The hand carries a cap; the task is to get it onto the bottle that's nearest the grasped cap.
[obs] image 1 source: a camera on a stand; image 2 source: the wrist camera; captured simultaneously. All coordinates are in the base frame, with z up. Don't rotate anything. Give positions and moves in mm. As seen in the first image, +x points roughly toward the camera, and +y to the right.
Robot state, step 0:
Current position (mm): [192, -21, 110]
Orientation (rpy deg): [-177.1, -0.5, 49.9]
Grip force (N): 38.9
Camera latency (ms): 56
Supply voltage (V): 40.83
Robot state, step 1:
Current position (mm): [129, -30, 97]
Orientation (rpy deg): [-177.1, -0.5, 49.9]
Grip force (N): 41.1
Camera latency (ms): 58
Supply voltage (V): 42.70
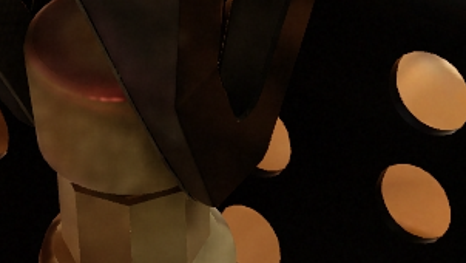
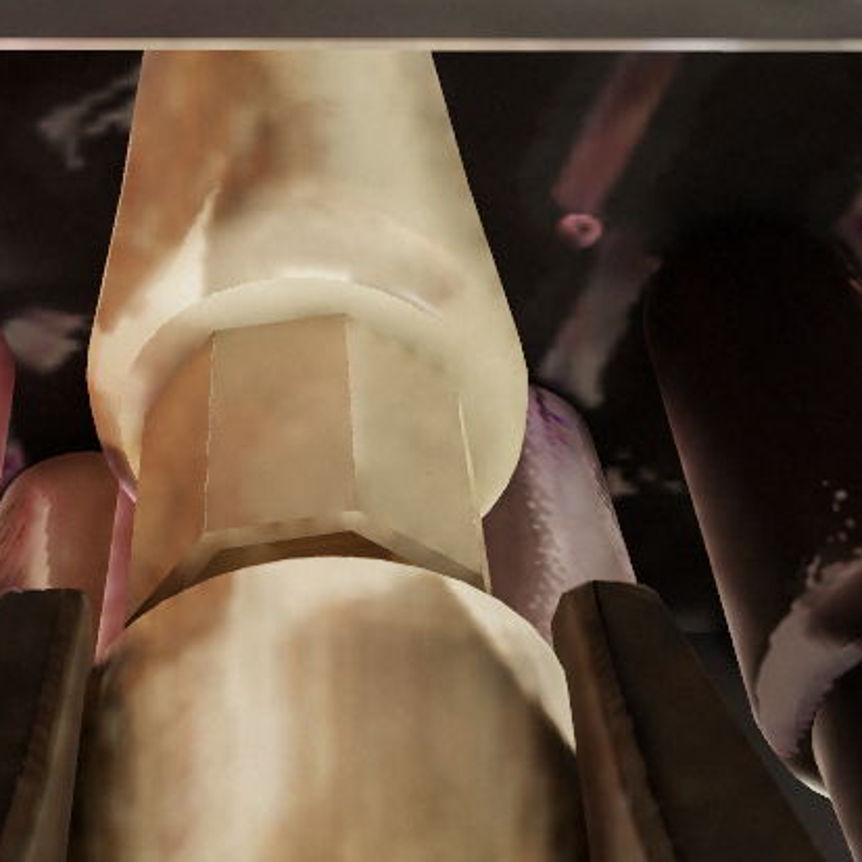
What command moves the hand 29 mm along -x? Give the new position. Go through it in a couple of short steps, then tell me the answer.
Now at [129, -30, 97]
Move by [-29, 0, 0]
x: 129 - 29 = 100
y: -30 + 0 = -30
z: 97 + 0 = 97
=> [100, -30, 97]

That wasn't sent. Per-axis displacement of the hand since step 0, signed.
[-63, -9, -13]

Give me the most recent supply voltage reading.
42.70 V

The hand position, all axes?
[129, -30, 97]

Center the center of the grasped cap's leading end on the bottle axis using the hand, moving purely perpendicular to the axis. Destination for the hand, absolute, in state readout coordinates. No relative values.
[129, -30, 97]
